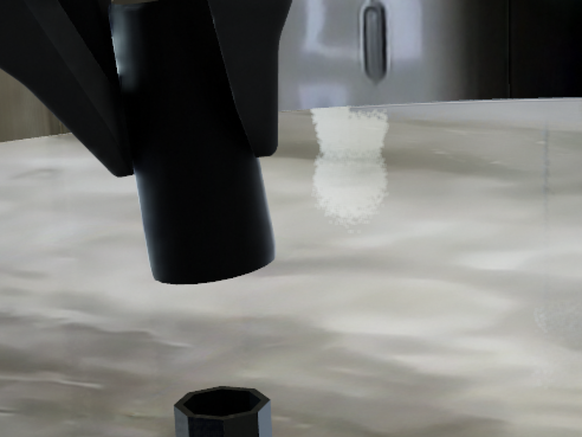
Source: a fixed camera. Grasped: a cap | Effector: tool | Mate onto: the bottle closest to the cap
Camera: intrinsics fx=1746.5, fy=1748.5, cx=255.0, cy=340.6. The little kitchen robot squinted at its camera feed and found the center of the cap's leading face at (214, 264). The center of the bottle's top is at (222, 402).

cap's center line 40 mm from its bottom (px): (170, 18)
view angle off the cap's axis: 75 deg
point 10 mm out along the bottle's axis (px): (218, 344)
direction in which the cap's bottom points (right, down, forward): [0.16, 0.94, 0.31]
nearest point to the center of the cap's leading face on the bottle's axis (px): (213, 265)
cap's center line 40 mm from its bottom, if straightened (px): (198, 15)
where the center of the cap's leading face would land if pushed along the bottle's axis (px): (222, 401)

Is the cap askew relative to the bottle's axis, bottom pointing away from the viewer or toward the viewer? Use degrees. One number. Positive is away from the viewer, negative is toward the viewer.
0

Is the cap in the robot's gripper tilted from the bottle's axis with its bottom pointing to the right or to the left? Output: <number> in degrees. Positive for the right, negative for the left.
+6
